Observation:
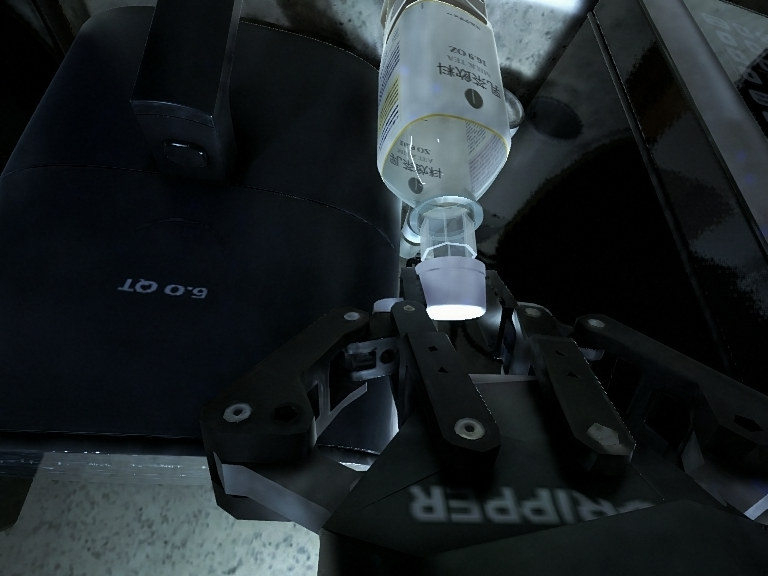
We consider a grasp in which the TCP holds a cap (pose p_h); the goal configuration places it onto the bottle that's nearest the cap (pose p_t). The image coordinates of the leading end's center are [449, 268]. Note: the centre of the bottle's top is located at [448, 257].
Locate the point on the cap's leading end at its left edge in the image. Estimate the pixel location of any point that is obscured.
[415, 269]

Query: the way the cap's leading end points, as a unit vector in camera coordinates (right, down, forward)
[0.02, -0.96, 0.27]

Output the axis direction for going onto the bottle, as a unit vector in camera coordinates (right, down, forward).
[0.02, -0.89, 0.45]

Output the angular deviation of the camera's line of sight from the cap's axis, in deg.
71°

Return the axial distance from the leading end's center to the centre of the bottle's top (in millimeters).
5 mm

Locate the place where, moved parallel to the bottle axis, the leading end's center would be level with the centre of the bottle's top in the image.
[448, 257]

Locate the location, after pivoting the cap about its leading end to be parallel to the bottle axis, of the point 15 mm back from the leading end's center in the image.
[451, 300]

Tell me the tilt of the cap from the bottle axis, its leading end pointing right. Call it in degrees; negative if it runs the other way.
+2

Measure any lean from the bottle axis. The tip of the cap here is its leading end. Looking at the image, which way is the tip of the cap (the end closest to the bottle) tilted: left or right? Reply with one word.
right

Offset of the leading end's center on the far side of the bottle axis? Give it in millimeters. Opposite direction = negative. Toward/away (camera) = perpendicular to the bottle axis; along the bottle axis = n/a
0

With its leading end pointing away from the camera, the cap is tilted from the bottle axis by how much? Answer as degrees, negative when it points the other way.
-11

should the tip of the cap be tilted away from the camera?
yes

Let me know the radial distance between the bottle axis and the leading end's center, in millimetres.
0 mm
